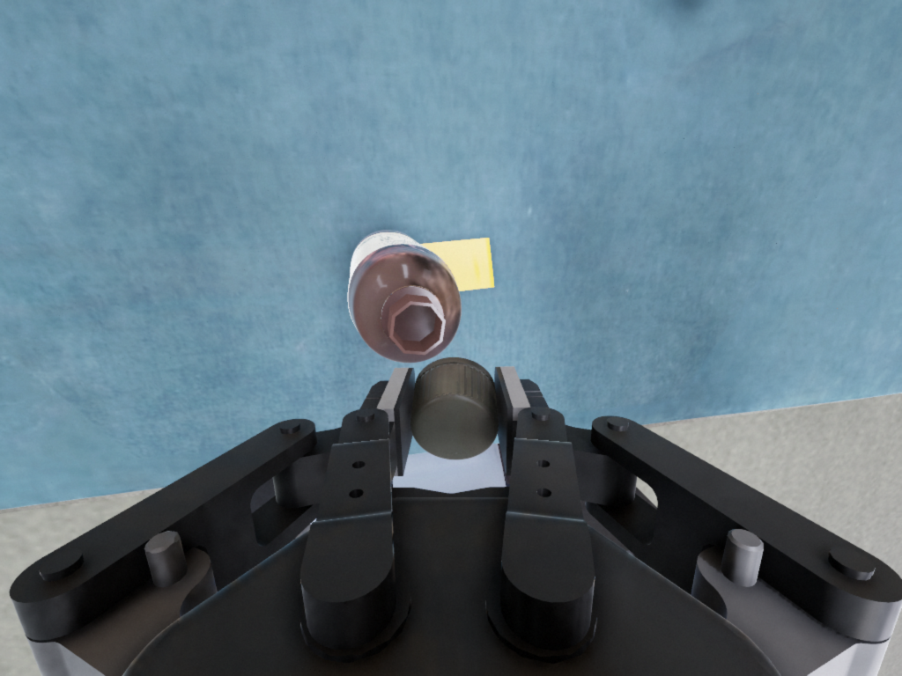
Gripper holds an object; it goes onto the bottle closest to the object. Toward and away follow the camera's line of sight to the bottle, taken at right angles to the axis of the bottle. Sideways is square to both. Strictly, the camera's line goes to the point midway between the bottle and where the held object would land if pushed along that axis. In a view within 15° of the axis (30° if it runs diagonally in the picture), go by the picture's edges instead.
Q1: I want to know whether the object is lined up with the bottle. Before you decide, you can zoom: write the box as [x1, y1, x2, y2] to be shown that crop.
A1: [350, 270, 540, 460]
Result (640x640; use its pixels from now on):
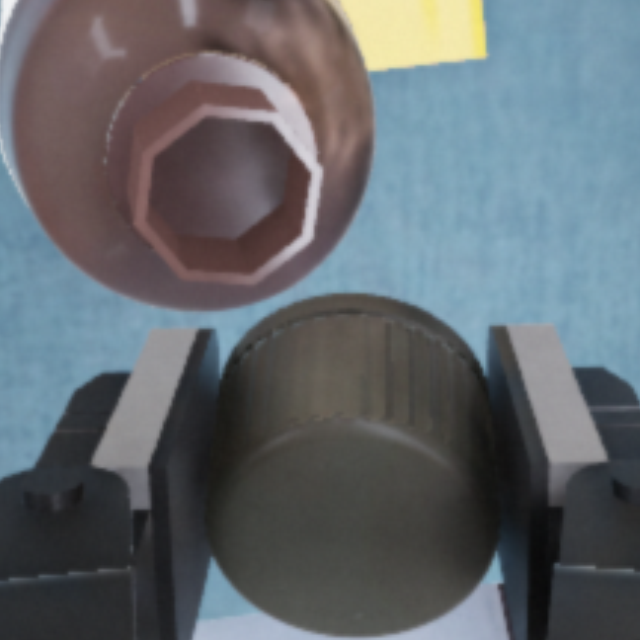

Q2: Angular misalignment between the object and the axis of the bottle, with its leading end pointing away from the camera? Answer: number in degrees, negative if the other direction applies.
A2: -9.8

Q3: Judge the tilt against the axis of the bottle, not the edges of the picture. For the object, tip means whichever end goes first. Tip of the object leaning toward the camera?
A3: Yes

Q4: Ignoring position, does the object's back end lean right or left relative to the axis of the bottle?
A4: Left

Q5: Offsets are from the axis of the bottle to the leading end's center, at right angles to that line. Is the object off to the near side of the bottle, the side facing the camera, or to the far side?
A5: far

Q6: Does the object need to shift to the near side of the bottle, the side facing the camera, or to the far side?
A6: near

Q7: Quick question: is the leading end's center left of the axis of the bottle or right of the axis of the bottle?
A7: Right

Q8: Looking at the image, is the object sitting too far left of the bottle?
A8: No
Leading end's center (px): [354, 407]
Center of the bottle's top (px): [229, 196]
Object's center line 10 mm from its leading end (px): [353, 471]
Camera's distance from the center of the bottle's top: 18.5 cm
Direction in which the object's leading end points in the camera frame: [0.02, -0.55, 0.83]
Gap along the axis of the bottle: 38.1 mm
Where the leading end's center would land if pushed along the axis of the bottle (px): [291, 292]
